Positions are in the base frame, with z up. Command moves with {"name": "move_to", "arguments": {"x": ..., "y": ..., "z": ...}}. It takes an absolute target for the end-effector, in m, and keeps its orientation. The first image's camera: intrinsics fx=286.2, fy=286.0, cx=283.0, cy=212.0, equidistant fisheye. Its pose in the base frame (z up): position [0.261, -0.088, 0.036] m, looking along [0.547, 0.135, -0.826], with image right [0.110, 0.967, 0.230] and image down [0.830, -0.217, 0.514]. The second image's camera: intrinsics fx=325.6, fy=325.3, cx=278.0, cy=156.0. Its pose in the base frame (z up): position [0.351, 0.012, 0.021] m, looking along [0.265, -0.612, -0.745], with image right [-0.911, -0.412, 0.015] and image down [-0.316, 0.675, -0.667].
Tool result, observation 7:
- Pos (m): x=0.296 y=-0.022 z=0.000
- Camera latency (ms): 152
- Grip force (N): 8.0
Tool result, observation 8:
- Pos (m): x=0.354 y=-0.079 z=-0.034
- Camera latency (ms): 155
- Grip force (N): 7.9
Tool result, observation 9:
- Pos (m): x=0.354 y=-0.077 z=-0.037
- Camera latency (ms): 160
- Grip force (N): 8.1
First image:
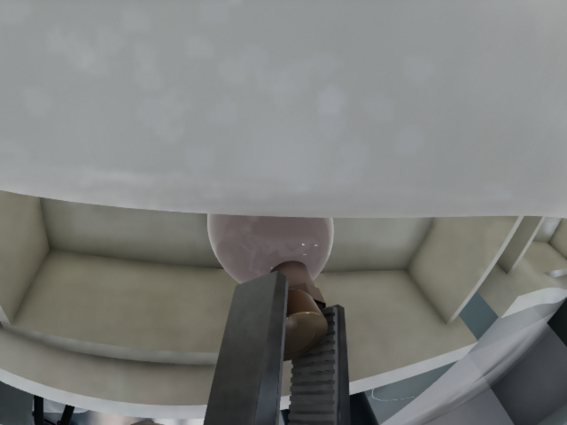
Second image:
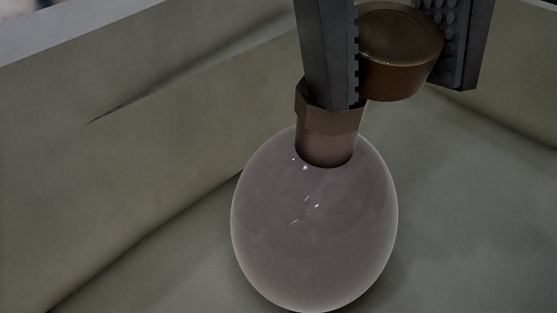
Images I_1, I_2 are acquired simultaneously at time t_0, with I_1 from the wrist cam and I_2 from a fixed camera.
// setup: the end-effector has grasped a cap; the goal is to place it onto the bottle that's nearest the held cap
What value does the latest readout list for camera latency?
160 ms
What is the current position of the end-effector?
x=0.354 y=-0.077 z=-0.037
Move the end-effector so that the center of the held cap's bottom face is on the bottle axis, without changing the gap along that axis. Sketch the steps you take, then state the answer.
Now at x=0.354 y=-0.077 z=-0.037
Move by x=0.011 y=0.010 z=0.000
x: 0.354 + 0.011 = 0.365
y: -0.077 + 0.010 = -0.067
z: -0.037 + 0.000 = -0.037
Answer: {"name": "move_to", "arguments": {"x": 0.365, "y": -0.067, "z": -0.037}}
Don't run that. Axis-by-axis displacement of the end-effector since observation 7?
x=0.058 y=-0.055 z=-0.037
